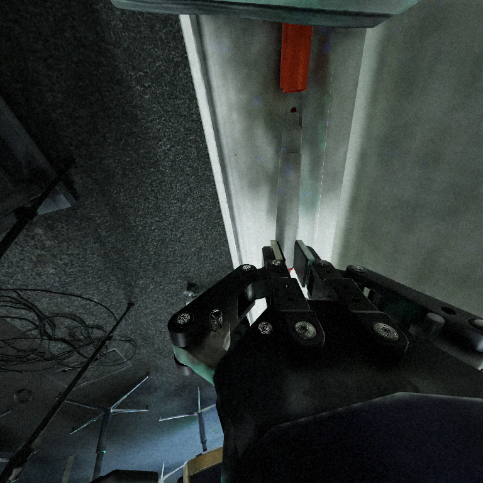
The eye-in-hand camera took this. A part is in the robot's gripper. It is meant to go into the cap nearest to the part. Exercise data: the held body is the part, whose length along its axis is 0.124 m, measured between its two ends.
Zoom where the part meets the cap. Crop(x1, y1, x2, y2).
crop(230, 60, 330, 160)
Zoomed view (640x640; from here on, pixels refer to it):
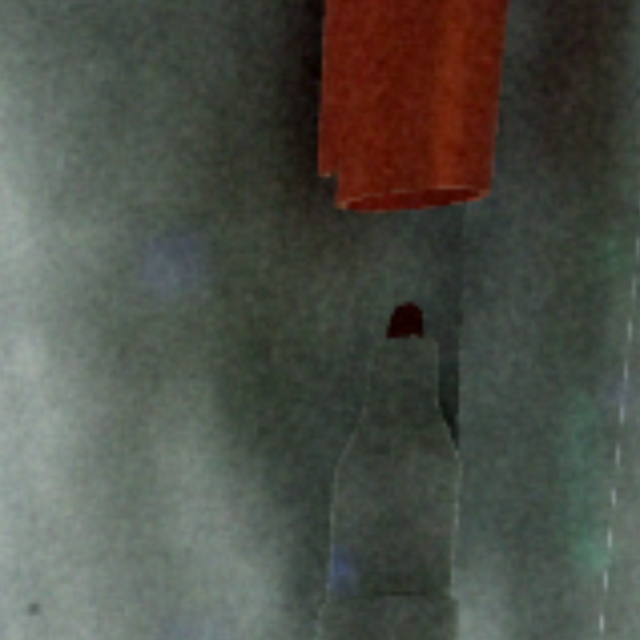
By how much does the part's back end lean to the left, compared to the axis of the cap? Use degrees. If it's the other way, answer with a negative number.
-1
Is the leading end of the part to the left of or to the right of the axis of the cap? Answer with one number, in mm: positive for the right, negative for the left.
0.3
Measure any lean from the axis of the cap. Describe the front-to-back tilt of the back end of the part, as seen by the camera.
Leaning toward the camera
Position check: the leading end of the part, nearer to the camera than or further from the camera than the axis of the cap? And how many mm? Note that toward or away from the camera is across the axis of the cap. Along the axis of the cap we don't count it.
Unclear from this view: somewhere between 14.0 mm nearer and 0.0 mm. A closer look or another angle would help.
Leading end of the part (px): (407, 305)
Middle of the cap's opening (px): (412, 200)
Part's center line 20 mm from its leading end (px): (394, 509)
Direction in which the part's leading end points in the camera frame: [0.00, -0.96, -0.27]
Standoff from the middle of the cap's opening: 9.3 mm
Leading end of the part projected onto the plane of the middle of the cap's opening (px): (415, 197)
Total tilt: 16 deg
